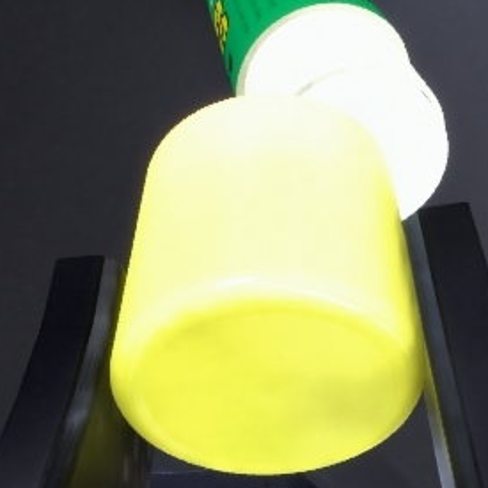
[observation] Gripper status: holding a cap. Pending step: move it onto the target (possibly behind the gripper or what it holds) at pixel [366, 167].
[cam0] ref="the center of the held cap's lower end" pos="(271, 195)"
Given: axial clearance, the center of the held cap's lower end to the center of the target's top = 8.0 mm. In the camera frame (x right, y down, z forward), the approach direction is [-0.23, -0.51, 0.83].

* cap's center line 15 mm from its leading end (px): (270, 285)
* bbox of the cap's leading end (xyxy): [146, 92, 393, 281]
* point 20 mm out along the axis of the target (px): (412, 256)
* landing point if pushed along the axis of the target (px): (261, 162)

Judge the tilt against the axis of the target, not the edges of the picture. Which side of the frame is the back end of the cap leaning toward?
Left

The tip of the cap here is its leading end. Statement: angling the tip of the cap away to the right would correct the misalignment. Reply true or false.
false

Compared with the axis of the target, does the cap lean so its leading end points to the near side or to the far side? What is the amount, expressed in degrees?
near side, 3°

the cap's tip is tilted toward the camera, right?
yes

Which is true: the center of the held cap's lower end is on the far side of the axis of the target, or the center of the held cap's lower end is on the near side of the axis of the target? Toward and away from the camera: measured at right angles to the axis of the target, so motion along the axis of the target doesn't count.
near side

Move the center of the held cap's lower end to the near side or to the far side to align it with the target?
far side

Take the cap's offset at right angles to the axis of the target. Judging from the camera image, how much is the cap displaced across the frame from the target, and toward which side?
13.0 mm toward the left

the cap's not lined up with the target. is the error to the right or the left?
to the left
